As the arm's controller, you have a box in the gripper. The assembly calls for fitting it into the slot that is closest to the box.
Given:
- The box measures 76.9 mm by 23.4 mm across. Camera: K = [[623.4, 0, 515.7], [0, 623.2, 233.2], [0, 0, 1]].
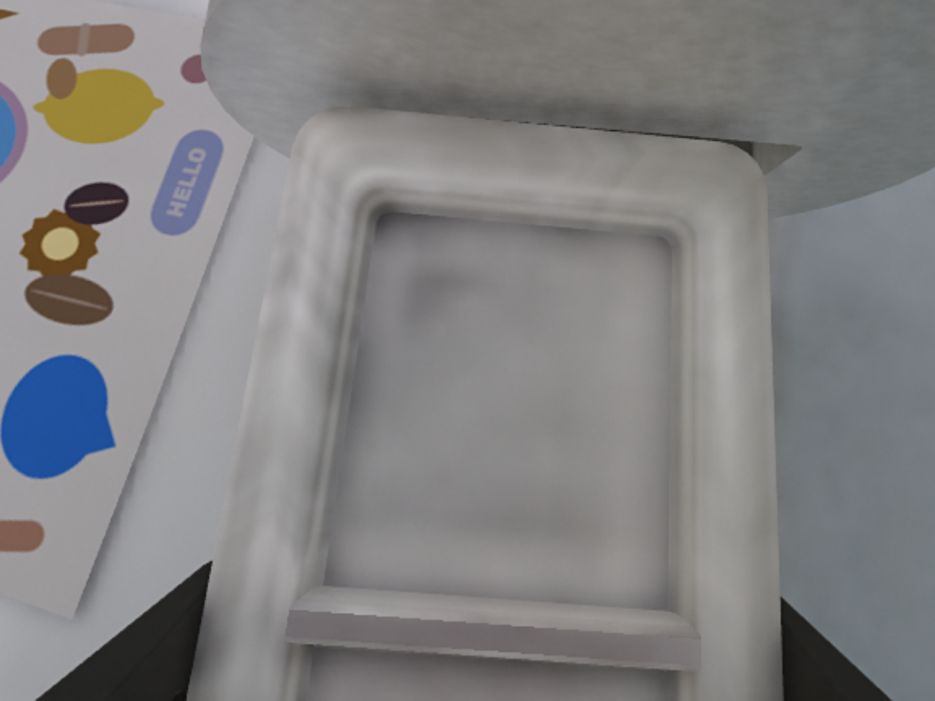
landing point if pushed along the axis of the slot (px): [532, 126]
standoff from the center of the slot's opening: 4.2 mm
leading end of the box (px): [531, 148]
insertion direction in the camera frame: [0.07, -0.97, 0.21]
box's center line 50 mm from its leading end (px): [508, 439]
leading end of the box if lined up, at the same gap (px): [577, 171]
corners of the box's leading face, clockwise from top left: [320, 99], [748, 140], [701, 187], [349, 154]
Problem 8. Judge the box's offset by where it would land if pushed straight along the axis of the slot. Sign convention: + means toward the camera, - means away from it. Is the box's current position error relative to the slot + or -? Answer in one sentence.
The error is +.
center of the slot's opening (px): [578, 151]
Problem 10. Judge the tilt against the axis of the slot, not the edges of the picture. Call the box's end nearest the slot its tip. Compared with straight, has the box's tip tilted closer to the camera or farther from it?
Farther from the camera.
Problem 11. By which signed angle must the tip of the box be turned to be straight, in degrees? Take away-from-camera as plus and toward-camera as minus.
-3°
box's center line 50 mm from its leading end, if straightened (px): [510, 438]
